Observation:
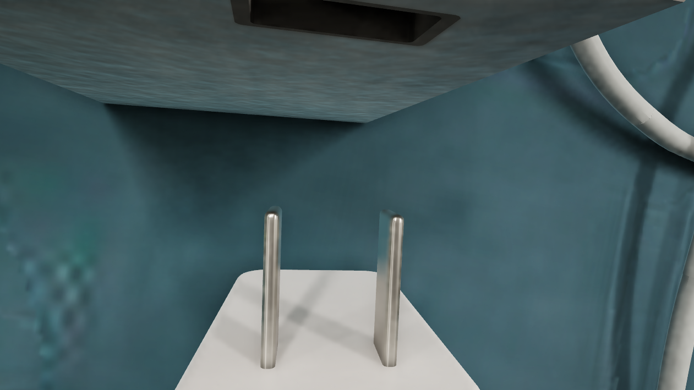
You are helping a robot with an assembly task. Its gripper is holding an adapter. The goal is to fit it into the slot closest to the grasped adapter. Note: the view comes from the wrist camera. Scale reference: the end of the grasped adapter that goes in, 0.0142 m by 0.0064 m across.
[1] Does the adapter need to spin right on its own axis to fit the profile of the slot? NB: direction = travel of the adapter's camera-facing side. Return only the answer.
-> yes
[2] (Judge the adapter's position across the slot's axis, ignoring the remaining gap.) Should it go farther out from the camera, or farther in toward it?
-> Farther in toward the camera, 9 mm.
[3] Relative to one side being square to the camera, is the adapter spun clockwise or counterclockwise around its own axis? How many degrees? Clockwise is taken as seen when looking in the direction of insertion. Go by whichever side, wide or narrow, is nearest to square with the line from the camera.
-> 4.9° clockwise
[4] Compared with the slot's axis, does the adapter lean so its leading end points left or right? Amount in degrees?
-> 0.5° left
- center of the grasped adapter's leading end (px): (333, 210)
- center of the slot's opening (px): (341, 20)
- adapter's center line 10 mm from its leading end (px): (330, 300)
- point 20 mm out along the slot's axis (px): (330, 258)
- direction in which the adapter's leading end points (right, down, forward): [0.04, -1.00, -0.07]
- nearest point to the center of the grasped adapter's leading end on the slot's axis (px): (332, 221)
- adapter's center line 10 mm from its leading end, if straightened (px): (329, 300)
